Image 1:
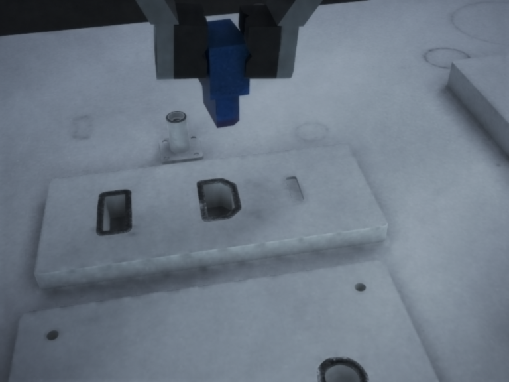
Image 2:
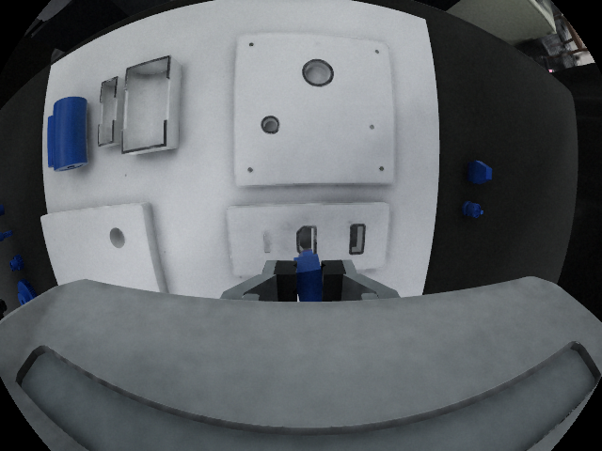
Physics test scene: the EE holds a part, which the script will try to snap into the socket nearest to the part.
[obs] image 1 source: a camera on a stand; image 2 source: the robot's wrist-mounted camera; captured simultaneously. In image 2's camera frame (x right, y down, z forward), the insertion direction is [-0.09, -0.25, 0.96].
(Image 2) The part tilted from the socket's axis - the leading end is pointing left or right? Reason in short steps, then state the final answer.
Leading end at (307, 264)
20 mm back along its center line: (310, 282)
If it were straight, that would be at (311, 280)
The difference has a component of 1.6 px left
At about 2.06 px/mm, that's 1.6 / 2.06 = 0.8 mm
Its tail end leans asin(0.8 / 20) = 2° that way, so its leading end points right
Final answer: right
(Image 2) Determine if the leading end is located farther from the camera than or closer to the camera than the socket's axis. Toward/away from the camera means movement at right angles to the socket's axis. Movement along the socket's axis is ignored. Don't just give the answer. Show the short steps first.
Image 2: leading end at (307, 264), socket at (306, 241)
Image 1: leading end at (221, 113), socket at (219, 198)
Let g be the gap along the axis, d the offset away from image 2's camera, and s the offset to the right in image 2
s ≈ -4.0 mm
In image 2 it looks 12.2 mm out along the axis: 0.34 g + 0.94 d + 0.03 s = 12.2
In image 1 it looks 27.5 mm out along the axis: 0.77 g + 0.6 d - 0.21 s = 27.5
Solving: g = 34.0 mm, d = 0.8 mm
Final answer: farther
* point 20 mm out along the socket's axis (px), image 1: (214, 152)
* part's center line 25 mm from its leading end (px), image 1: (218, 40)
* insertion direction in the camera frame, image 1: [0.03, 0.78, 0.63]
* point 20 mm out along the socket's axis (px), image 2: (310, 251)
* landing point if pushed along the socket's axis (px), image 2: (301, 244)
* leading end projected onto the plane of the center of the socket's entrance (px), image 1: (228, 193)
